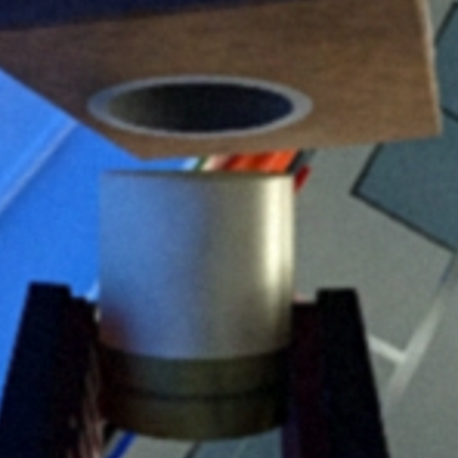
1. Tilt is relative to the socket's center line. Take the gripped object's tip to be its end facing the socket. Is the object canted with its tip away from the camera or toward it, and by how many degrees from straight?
Tip toward the camera, 13.6°

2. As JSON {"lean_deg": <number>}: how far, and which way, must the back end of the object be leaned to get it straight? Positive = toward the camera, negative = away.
{"lean_deg": 13.6}

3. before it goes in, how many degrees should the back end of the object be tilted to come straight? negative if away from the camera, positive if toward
+13.6°

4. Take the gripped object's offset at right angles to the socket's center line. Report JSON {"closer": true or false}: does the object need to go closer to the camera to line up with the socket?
{"closer": false}

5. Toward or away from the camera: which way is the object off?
Toward the camera

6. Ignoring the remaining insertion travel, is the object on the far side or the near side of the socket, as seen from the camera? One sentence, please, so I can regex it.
It is on the near side.
